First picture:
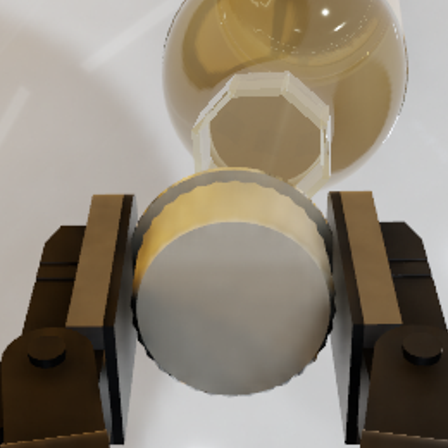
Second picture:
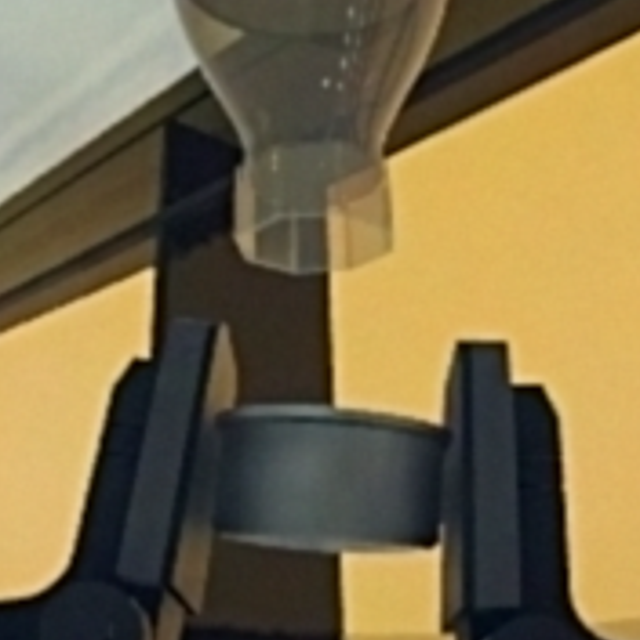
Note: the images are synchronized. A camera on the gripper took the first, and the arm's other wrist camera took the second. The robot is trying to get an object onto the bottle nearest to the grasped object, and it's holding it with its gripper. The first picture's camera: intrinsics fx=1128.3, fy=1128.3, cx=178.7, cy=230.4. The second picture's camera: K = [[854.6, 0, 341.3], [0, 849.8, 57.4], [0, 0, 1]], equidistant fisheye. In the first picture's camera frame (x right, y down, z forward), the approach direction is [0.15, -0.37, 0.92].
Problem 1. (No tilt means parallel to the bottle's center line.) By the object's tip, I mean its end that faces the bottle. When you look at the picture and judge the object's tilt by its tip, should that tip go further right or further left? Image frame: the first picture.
The tip should go further right.
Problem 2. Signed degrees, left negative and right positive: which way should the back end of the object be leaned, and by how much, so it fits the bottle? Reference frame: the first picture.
-7°
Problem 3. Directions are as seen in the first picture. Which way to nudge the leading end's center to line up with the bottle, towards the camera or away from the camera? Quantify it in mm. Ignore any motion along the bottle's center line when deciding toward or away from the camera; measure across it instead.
Towards, 8.4 mm
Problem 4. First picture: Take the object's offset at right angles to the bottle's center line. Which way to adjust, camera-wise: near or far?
Near.
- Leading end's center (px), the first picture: [232, 265]
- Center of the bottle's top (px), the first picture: [260, 154]
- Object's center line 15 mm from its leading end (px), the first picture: [232, 307]
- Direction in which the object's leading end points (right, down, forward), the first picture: [0.04, -0.38, 0.92]
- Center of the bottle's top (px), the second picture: [316, 244]
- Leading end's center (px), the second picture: [333, 432]
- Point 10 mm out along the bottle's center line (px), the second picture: [318, 303]
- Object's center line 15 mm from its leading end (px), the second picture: [325, 538]
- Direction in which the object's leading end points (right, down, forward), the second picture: [0.07, -0.80, 0.59]
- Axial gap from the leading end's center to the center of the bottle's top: 32.1 mm
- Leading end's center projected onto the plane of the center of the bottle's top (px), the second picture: [326, 223]
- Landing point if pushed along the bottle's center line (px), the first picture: [251, 197]
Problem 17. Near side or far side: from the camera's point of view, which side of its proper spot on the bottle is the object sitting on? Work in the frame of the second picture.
Near side
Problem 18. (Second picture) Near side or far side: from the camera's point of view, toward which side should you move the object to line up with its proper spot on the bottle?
Far side
